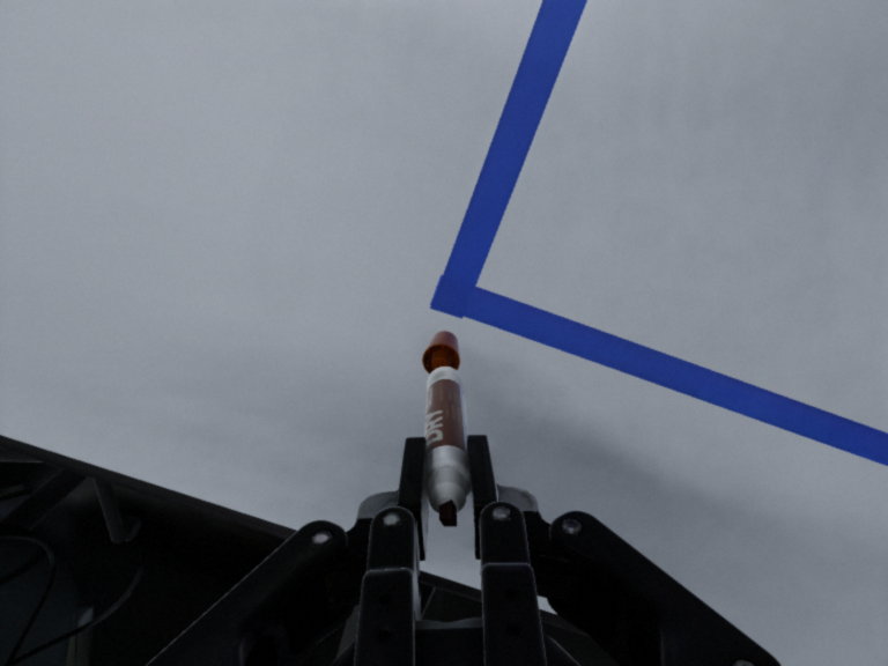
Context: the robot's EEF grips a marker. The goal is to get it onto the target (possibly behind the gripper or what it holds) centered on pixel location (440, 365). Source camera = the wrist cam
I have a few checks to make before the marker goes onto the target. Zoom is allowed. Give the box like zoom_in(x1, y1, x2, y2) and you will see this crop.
zoom_in(400, 330, 520, 450)
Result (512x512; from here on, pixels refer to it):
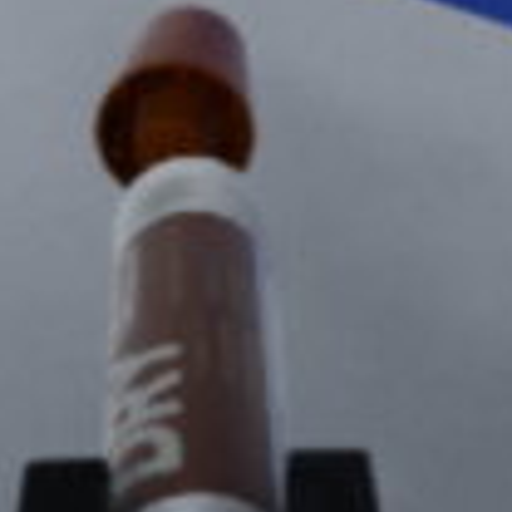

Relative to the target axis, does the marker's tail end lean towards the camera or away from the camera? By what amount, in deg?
7 degrees towards

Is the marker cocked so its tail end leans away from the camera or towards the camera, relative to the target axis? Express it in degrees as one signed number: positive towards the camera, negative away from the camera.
+7

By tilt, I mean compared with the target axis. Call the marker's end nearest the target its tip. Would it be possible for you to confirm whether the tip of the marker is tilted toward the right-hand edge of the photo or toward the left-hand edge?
It is tilted toward the left-hand edge.

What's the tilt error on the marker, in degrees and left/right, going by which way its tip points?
4° left

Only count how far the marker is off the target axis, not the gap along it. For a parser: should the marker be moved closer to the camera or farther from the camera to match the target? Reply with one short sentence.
It should be moved closer to the camera.

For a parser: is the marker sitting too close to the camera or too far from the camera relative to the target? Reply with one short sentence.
It is too far from the camera.

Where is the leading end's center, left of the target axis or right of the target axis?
right

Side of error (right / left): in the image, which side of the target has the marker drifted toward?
Right
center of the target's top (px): (170, 154)
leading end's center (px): (192, 227)
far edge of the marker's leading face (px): (179, 297)
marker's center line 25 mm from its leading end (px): (194, 314)
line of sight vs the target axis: 26 degrees
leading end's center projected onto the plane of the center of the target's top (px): (195, 209)
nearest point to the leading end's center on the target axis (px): (167, 171)
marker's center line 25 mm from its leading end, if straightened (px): (173, 336)
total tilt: 8 degrees
